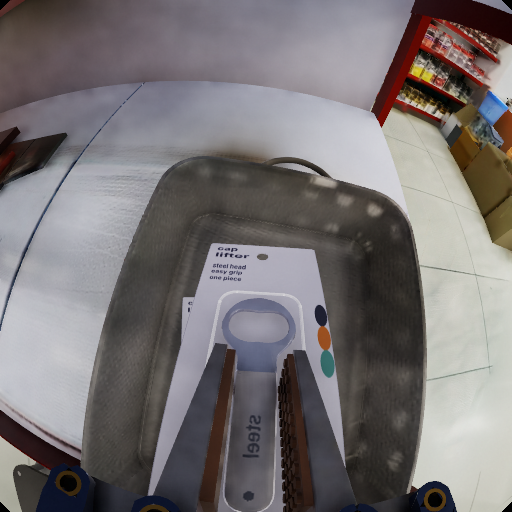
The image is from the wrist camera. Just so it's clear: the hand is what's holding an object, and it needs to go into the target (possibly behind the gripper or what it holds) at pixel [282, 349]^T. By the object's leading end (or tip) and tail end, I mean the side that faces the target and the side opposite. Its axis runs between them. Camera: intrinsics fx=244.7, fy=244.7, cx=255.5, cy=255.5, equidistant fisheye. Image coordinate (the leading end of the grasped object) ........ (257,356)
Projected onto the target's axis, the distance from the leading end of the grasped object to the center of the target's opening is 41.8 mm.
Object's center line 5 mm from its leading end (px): (257,351)
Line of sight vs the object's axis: 27°
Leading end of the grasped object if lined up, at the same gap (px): (301,342)
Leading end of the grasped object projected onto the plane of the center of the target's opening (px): (249,360)

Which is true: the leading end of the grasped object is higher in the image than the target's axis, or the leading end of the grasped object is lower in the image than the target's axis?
Lower

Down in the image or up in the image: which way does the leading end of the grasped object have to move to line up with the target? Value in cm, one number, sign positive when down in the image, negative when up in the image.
-0.6

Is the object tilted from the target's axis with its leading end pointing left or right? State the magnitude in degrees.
3° right

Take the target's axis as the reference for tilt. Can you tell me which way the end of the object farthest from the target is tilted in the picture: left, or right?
Left

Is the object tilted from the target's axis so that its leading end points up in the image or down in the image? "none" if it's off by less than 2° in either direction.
Down

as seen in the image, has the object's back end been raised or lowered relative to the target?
it's been raised.
